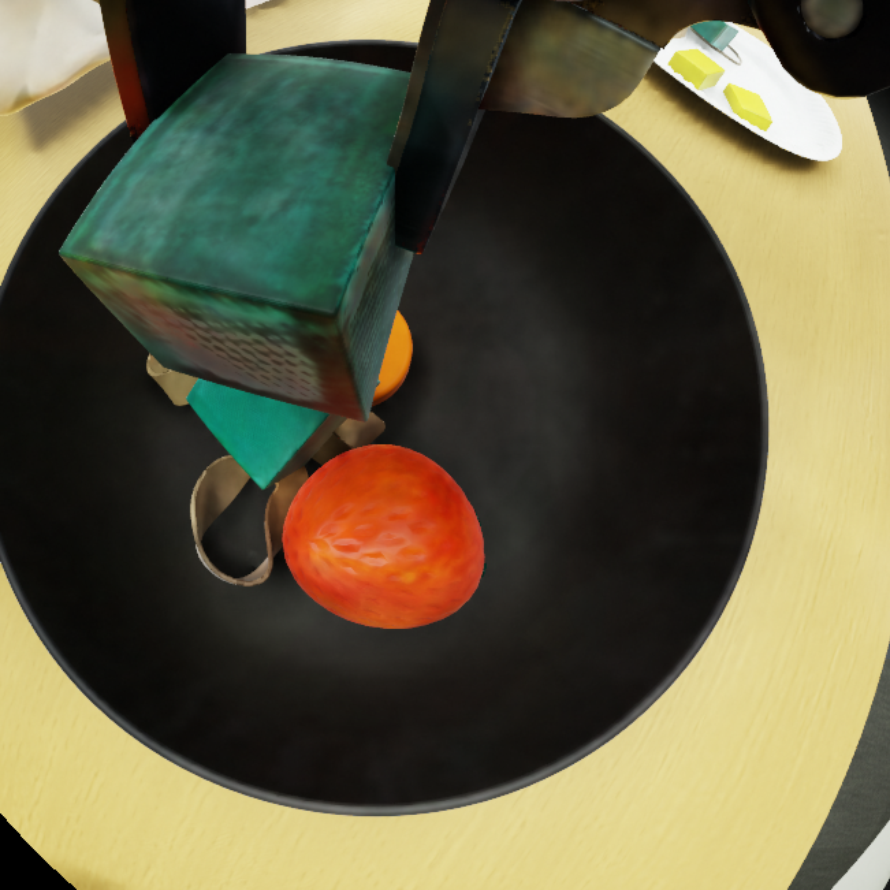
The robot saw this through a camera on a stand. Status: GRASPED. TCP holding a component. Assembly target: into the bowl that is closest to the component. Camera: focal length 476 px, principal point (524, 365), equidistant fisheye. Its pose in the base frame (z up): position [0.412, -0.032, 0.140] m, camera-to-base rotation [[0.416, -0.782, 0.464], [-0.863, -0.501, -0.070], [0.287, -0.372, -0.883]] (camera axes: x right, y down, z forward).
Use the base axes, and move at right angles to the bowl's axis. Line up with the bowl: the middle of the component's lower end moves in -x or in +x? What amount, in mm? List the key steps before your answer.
Move right ≈ 12.4 mm, along [0.68, -0.73, 0.00]
Move away from the camera ≈ -1.0 mm, along [0.73, 0.68, 0.00]
x: 12.4 × 0.68 + -1.0 × 0.73 = 7.7 mm
Answer: 7.7 mm +x
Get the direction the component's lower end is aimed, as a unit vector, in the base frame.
[-0.01, -0.06, -1.00]
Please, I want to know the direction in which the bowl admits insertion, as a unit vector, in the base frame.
[0.00, 0.00, -1.00]
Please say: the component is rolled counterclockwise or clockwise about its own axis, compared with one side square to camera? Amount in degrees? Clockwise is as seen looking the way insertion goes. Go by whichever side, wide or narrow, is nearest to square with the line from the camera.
35 degrees clockwise
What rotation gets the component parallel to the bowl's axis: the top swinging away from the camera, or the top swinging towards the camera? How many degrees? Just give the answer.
3 degrees towards
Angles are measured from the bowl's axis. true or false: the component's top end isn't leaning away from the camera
false
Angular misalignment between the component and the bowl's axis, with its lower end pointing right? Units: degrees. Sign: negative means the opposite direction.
2
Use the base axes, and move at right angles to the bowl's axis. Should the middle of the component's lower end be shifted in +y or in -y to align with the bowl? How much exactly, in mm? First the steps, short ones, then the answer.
Move right ≈ 12.4 mm, along [0.68, -0.73, 0.00]
Move away from the camera ≈ -1.0 mm, along [0.73, 0.68, 0.00]
y: 12.4 × -0.73 + -1.0 × 0.68 = -9.7 mm
Answer: 9.7 mm -y
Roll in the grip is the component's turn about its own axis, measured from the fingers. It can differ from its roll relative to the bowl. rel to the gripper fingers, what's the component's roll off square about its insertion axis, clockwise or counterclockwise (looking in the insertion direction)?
counterclockwise
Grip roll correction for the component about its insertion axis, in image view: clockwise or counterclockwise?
clockwise
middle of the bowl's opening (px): (369, 295)
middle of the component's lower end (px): (295, 286)
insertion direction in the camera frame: [-0.29, 0.37, 0.88]
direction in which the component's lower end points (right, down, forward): [-0.24, 0.41, 0.88]
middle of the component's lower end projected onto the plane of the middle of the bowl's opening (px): (299, 300)
